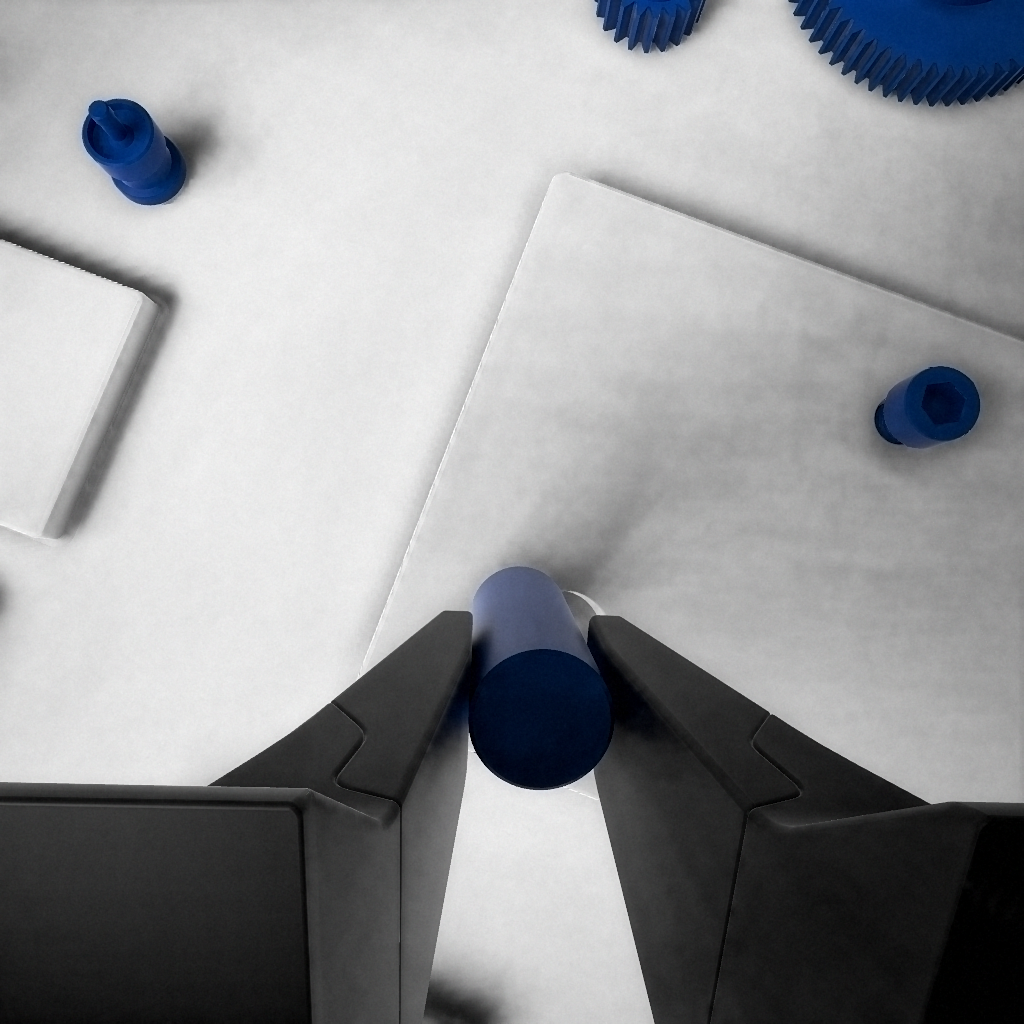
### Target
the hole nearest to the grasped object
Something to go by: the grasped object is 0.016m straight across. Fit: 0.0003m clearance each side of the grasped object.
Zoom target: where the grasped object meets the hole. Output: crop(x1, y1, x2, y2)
crop(320, 400, 670, 750)
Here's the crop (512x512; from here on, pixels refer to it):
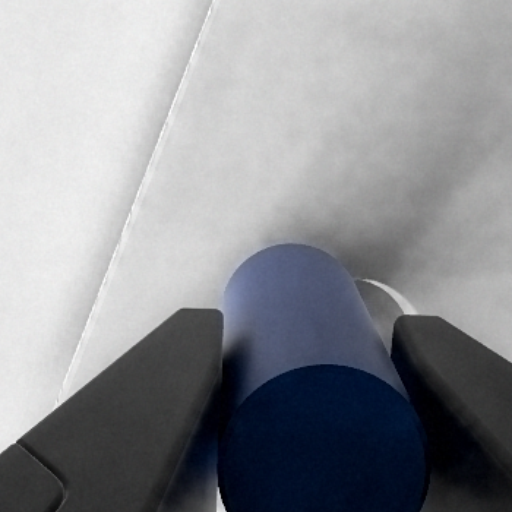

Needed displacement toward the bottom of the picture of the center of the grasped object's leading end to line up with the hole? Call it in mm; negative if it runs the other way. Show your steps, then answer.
Leading end at (290, 311), hole at (355, 349)
Gap along the axis ≈ 6.4 mm
Pushed straight in, it lands at (289, 309)
Its miss has a component of 39.8 px toward the top of the picture
Scale that way ≈ 8.37 px/mm
Offset = 39.8 / 8.37 = 4.8 mm
So: 4.8

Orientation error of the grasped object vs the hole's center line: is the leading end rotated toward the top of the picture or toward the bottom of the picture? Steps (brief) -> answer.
Leading end at (290, 311)
30 mm back along its center line: (307, 391)
If it were straight, that would be at (298, 323)
The difference has a component of 69.4 px toward the bottom of the picture
At about 11.21 px/mm, that's 69.4 / 11.21 = 6.2 mm
Its rear end leans asin(6.2 / 30) = 12° that way, so its leading end points toward the top of the picture
So: up

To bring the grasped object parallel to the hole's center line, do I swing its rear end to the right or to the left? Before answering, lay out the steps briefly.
Leading end at (290, 311)
30 mm back along its center line: (307, 391)
If it were straight, that would be at (298, 323)
The difference has a component of 9.6 px to the right
At about 11.09 px/mm, that's 9.6 / 11.09 = 0.9 mm
Its rear end leans asin(0.9 / 30) = 2° that way, so its leading end points to the left
So: left

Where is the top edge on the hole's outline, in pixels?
(355, 278)

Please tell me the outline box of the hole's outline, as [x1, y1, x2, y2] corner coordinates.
[285, 279, 425, 420]

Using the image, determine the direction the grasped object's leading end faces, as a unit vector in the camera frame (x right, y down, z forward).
[-0.04, -0.12, 0.99]
